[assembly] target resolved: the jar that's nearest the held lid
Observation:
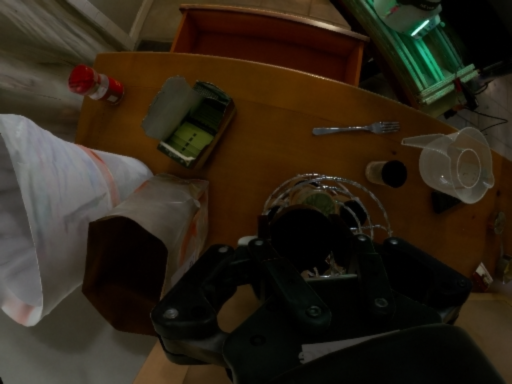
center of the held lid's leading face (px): (299, 235)
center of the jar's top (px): (316, 211)
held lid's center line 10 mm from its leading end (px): (301, 240)
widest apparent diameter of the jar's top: 38 px
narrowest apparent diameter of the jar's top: 36 px
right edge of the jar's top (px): (335, 211)
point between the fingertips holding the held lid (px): (297, 227)
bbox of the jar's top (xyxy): [298, 192, 335, 230]
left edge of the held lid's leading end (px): (266, 235)
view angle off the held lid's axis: 24°
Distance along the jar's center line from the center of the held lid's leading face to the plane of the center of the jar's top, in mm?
Can't tell exactly at this size: roughly 58 to 83 mm. A closer look would settle it.
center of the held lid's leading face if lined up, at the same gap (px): (334, 230)
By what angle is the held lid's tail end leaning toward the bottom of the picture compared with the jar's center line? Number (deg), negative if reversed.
4
